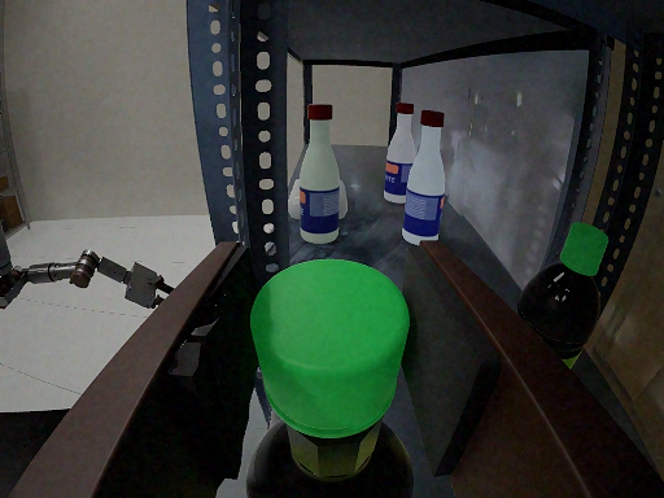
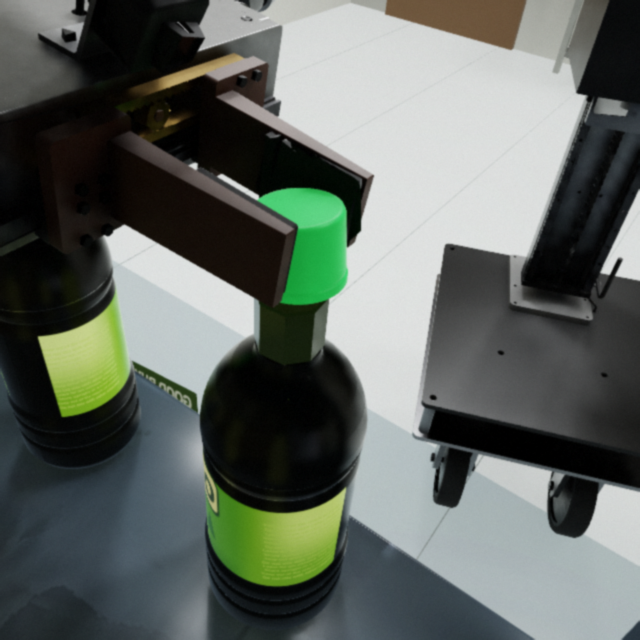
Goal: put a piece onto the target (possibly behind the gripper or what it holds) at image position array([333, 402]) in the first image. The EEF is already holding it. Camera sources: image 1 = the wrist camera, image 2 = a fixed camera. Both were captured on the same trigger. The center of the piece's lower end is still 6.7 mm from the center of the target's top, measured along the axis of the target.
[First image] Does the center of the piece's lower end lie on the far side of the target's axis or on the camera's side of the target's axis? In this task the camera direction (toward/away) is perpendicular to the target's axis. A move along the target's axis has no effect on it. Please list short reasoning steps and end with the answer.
The first image: leading end at x=330, y=378, target at x=333, y=402
The second image: leading end at x=300, y=277, target at x=292, y=292
Let g be the gap along the axis, d the offset away from the first image's camera, and s the offset to the right in the first image
s ≈ -0.9 mm
In the first image it looks 5.6 mm out along the axis: 0.55 g + 0.83 d + 0.01 s = 5.6
In the second image it looks 4.8 mm out along the axis: 0.78 g - 0.38 d - 0.5 s = 4.8
Solving: g = 6.7 mm, d = 2.3 mm
Final answer: Far side

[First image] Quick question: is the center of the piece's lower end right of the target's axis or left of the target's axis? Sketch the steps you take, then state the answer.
Leading end at x=330, y=378, target at x=333, y=402
Gap along the axis ≈ 6.7 mm
Pushed straight on, it lands at x=329, y=395
Its miss has a component of 3.7 px left
Scale that way ≈ 4.09 px/mm
Offset = 3.7 / 4.09 = 0.9 mm
Final answer: Left

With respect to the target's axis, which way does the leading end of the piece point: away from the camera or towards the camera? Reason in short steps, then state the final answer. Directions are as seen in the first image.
If it were straight, the piece would be seen about 38° from end-on
It's seen about 31° from end-on
Its top leans 38 - 31 = 7° towards the camera, so its leading end points away from the camera
Final answer: Away

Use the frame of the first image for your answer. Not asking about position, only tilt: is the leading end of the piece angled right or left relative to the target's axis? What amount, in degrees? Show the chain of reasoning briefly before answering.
Leading end at x=330, y=378
20 mm back along its center line: x=329, y=323
If it were straight, that would be at x=331, y=315
The difference has a component of 1.7 px left
At about 5.3 px/mm, that's 1.7 / 5.3 = 0.3 mm
Its top leans asin(0.3 / 20) = 1° that way, so its leading end points right
Final answer: Right, 1°
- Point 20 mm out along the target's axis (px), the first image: x=335, y=347
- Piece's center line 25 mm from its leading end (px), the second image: x=298, y=206
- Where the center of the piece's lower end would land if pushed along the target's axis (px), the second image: x=299, y=294
